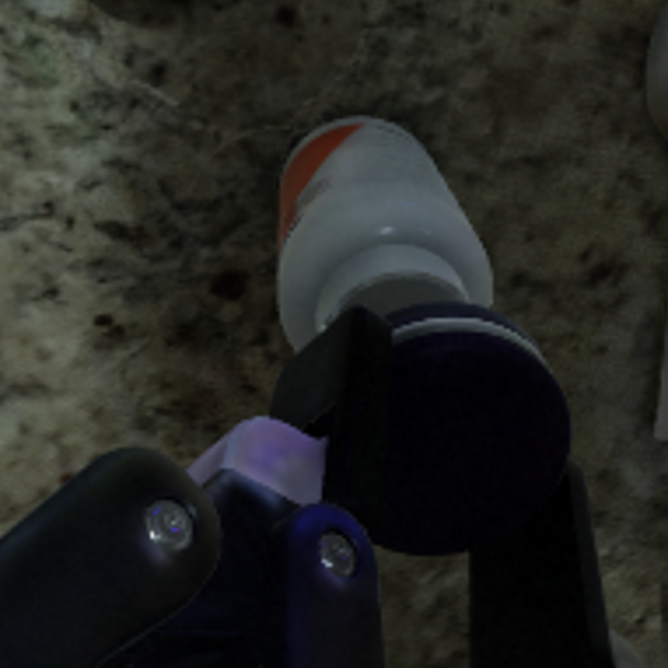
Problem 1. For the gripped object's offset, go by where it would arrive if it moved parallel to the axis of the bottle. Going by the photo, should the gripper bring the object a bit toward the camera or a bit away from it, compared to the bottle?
A bit away from the camera, 6.6 mm.
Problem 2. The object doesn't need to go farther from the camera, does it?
Yes, it does.
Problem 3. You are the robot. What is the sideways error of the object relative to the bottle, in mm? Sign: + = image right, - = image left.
+2.8 mm
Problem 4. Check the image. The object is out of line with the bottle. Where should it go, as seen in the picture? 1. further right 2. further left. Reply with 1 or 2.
2
